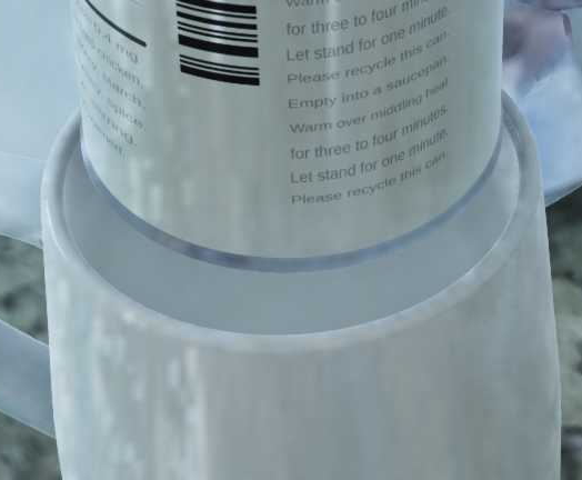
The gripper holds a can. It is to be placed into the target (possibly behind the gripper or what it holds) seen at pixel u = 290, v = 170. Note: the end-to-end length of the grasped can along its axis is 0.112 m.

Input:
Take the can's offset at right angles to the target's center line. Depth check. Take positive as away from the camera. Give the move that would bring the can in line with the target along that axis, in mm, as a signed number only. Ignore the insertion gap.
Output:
-7.2
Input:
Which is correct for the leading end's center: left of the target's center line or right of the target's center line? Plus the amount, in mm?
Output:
Right, 0.9 mm
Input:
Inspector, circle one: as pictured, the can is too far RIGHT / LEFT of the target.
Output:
Right
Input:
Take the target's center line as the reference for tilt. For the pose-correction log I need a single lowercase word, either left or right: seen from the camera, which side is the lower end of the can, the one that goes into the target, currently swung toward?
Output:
left
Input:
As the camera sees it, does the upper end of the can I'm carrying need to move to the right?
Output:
No
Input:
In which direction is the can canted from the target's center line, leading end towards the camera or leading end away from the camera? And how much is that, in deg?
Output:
Away, 1°
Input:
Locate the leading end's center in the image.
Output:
x=292, y=127
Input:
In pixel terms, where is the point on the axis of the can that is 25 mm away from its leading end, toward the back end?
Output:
x=288, y=18
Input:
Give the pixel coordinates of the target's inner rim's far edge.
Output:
x=279, y=26
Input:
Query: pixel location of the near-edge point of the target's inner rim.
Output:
x=302, y=333
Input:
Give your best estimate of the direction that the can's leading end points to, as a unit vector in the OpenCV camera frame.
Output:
[0.02, 0.72, 0.69]
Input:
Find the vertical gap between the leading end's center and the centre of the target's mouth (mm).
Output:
3.9 mm
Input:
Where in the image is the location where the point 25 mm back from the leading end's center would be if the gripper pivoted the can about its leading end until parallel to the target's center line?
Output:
x=283, y=16
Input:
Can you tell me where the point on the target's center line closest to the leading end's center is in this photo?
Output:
x=288, y=154
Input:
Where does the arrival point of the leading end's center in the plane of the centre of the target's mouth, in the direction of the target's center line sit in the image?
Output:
x=293, y=143
